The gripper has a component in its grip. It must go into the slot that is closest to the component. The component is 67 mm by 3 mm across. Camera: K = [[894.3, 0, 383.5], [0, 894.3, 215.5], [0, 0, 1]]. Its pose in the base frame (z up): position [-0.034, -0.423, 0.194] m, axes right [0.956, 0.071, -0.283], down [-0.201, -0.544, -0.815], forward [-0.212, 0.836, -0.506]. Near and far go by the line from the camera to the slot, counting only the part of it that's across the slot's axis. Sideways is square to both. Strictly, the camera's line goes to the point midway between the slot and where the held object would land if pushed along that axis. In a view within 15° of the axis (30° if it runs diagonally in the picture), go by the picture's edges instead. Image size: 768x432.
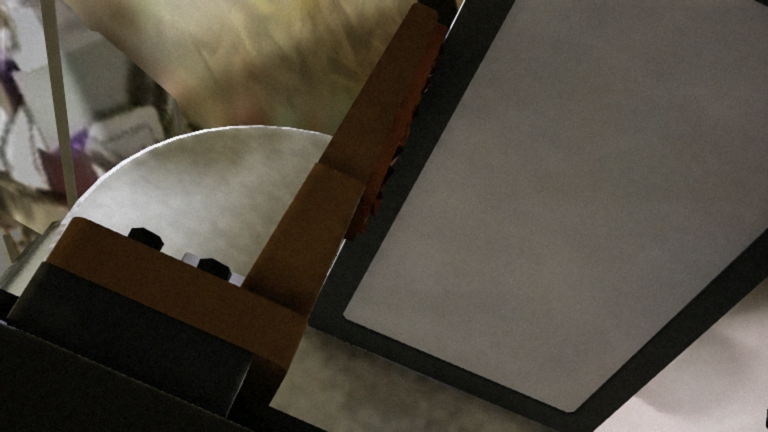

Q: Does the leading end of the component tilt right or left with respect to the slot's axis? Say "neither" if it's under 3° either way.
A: neither
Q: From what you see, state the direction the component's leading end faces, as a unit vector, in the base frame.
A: [-0.59, 0.25, -0.77]
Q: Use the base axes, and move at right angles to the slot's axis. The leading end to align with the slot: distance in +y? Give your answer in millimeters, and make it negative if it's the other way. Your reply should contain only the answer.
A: 4
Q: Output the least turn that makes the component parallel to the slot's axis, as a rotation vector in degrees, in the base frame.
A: [-1, 2, 1]
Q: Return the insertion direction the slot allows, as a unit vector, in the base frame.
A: [-0.62, 0.22, -0.76]
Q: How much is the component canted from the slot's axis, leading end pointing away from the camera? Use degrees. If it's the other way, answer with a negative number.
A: 2
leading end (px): [445, 378]
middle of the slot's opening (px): [327, 323]
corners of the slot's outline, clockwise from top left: [186, 251], [469, 376], [465, 395], [176, 267]
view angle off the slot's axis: 38°
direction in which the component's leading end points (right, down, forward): [-0.33, 0.61, 0.72]
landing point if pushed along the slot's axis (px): [442, 383]
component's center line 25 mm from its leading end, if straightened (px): [496, 316]
